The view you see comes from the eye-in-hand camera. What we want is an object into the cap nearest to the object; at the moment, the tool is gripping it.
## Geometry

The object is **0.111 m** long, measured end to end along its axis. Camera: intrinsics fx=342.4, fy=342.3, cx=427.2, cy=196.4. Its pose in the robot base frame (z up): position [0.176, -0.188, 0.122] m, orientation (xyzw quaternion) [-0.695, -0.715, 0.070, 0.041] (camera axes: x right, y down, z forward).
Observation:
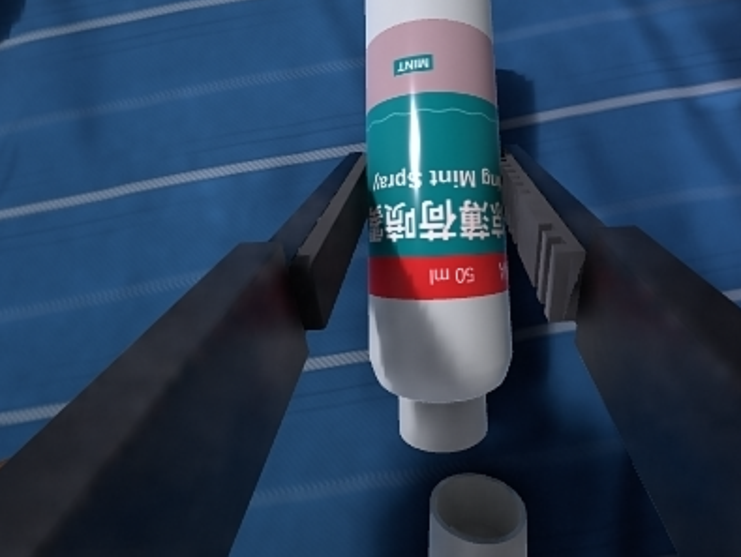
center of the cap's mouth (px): [477, 504]
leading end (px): [443, 425]
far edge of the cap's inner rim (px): [475, 476]
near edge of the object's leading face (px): [440, 452]
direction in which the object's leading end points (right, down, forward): [0.03, 0.99, -0.13]
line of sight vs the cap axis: 57°
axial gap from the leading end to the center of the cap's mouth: 23.9 mm
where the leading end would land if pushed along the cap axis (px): [440, 541]
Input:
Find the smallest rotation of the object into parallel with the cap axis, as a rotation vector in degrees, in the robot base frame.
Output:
[0, -1, -4]
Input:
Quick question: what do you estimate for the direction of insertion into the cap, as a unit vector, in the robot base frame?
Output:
[1.00, 0.00, -0.01]
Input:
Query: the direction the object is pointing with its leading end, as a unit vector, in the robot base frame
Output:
[1.00, 0.06, -0.03]
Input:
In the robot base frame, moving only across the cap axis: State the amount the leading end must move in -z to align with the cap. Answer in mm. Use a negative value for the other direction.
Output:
12.2
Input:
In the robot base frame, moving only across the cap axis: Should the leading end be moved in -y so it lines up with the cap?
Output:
no
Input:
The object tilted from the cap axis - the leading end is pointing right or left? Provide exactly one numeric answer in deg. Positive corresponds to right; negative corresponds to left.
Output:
4
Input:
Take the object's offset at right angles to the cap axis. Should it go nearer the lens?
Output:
No
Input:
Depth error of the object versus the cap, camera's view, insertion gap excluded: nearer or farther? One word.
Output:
nearer
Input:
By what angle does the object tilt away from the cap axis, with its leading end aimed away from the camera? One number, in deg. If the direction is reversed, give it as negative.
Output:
1
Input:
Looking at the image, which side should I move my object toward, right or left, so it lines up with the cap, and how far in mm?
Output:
Right, 8.7 mm
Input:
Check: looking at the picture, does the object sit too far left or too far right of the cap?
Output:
Too far left
